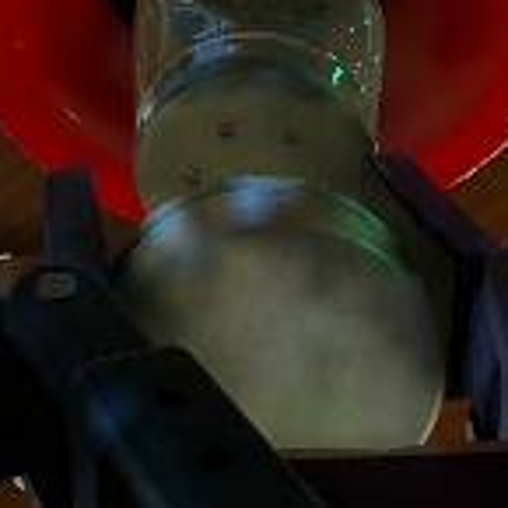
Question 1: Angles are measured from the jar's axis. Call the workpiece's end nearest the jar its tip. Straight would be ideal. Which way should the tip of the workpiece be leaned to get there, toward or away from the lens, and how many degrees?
Toward the lens, 9°
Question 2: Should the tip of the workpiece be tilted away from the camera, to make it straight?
No
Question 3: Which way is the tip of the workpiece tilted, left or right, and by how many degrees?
Left, 10 degrees
